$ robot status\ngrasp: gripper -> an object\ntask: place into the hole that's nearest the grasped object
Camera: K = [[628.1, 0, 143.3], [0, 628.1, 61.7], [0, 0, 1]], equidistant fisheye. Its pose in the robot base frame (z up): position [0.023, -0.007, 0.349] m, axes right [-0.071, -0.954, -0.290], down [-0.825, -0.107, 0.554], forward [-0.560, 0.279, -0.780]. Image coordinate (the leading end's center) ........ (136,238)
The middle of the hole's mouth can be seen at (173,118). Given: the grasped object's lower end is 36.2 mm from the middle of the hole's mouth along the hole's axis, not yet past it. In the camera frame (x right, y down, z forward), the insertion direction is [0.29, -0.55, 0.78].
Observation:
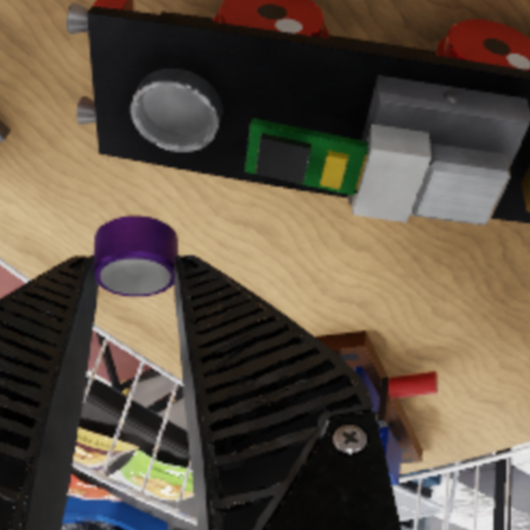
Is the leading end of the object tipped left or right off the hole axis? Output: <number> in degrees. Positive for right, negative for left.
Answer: -17

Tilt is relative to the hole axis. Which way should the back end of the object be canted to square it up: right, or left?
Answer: It should be canted left.

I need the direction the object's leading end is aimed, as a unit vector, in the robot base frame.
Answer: [0.09, 0.27, -0.96]

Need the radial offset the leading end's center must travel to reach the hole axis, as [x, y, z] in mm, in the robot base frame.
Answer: [4.4, 1.1, 0.0]

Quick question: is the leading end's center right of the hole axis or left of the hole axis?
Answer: Right

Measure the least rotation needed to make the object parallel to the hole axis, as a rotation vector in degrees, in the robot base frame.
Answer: [-16, 5, 0]

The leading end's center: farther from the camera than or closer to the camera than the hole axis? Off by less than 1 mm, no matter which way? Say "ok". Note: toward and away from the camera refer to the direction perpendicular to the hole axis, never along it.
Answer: Farther

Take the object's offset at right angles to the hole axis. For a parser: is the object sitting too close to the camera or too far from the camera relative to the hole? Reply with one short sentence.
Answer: It is too far from the camera.

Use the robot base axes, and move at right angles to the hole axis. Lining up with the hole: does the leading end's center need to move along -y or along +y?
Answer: +y
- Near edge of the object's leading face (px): (146,214)
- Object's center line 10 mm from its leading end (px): (135,277)
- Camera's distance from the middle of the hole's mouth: 15.9 cm
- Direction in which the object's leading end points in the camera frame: [0.01, -0.63, 0.77]
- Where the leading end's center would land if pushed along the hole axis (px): (178,132)
